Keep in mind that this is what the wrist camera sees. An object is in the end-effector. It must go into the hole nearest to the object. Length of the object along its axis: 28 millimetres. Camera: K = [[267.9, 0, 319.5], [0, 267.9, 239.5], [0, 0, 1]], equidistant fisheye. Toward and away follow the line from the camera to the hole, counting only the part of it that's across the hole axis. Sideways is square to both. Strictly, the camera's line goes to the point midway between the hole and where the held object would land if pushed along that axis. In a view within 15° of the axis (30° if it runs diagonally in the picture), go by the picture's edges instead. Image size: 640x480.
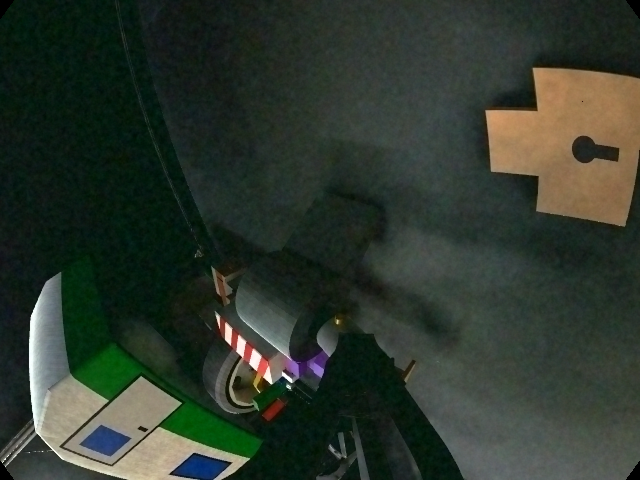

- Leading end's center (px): (332,328)
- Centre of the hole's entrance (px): (322,323)
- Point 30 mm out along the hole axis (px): (375,354)
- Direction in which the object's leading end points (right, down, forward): [-0.56, -0.46, 0.69]
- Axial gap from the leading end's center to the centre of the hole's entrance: 6 mm
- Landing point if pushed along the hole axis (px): (322,322)
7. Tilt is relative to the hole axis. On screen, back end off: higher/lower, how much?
Lower, 15°
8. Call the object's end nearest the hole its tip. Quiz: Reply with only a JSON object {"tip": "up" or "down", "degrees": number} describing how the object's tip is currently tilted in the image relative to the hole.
{"tip": "up", "degrees": 15}
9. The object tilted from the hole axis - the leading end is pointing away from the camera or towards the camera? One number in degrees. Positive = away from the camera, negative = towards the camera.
6
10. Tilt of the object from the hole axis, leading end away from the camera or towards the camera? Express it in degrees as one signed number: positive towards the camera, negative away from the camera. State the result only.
-6
